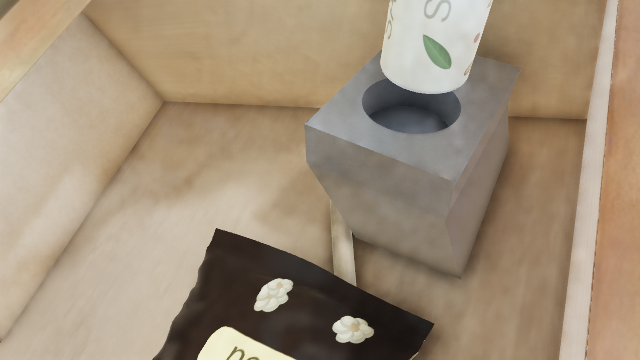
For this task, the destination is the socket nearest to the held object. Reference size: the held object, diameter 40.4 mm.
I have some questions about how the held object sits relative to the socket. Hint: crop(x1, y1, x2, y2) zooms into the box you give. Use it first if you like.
crop(300, 0, 530, 230)
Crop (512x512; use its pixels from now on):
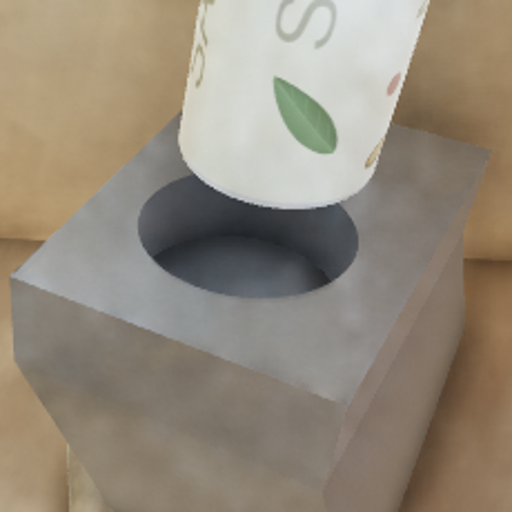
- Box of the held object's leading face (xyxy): [178, 107, 370, 212]
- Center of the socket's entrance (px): [246, 228]
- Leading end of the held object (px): [273, 156]
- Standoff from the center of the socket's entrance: 9.6 mm
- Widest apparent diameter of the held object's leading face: 193 px
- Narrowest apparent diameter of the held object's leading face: 102 px
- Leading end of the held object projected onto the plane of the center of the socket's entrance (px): [267, 195]

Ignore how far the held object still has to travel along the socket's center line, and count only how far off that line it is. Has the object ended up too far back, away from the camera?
Yes

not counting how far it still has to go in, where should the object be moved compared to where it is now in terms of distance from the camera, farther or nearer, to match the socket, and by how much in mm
nearer, 13.1 mm
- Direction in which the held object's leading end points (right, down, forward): [-0.03, 0.68, 0.73]
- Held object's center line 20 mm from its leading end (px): [295, 67]
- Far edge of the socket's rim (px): [257, 170]
